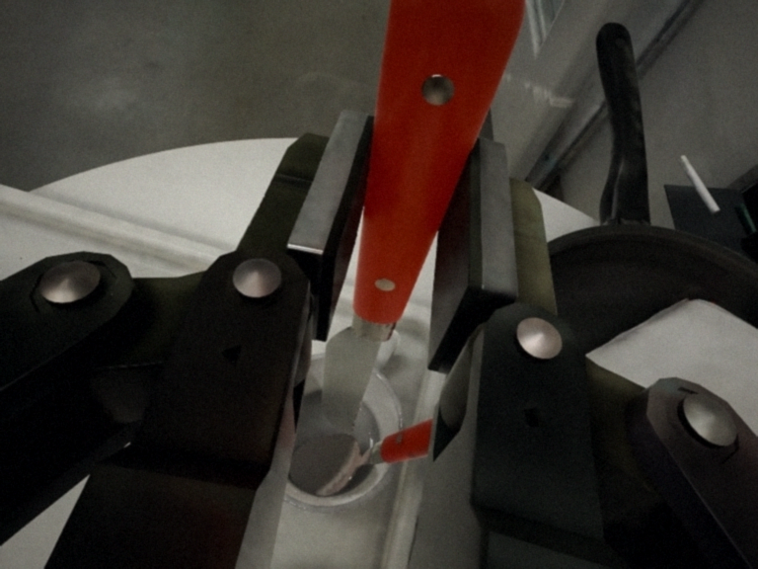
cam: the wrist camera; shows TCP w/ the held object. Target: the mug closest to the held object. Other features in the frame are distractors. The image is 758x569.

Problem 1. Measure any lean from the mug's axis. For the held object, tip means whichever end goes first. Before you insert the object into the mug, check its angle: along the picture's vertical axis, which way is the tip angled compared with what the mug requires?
Down

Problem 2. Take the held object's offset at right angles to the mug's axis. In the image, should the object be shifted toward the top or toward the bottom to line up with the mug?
Toward the top

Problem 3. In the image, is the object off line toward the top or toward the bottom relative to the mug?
Toward the bottom
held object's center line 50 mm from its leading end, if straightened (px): [344, 416]

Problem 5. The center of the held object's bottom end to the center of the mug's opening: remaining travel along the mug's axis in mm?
Hard to tell when looking along the axis: about 2 to 29 mm. A side view would settle it.
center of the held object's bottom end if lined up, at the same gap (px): [329, 424]
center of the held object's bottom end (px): [340, 429]
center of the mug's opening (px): [329, 427]

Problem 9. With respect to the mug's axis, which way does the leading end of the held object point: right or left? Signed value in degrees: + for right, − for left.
-2
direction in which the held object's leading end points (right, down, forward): [-0.14, 0.53, 0.83]
